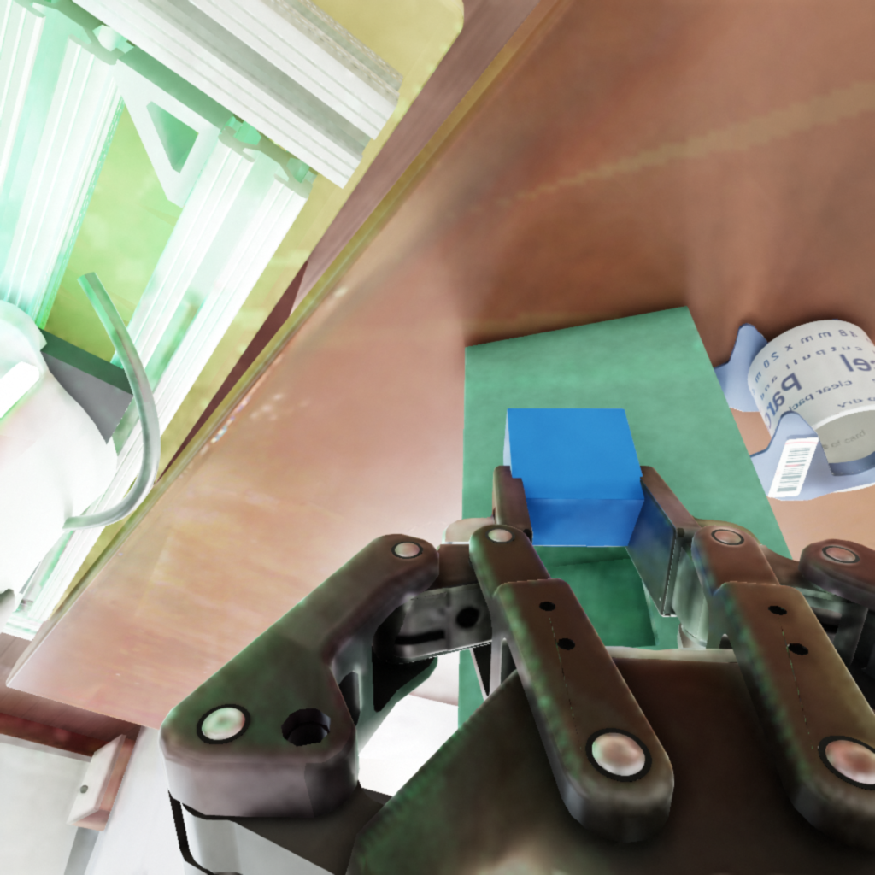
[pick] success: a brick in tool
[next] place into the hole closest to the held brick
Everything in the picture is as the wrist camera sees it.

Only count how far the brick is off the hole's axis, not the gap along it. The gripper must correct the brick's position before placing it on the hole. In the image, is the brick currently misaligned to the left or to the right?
To the left

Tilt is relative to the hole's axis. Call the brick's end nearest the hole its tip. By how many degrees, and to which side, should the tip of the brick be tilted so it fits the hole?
14° to the right

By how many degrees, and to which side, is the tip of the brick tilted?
14° to the left

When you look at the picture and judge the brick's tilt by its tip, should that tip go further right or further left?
The tip should go further right.

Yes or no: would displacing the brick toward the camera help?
Yes
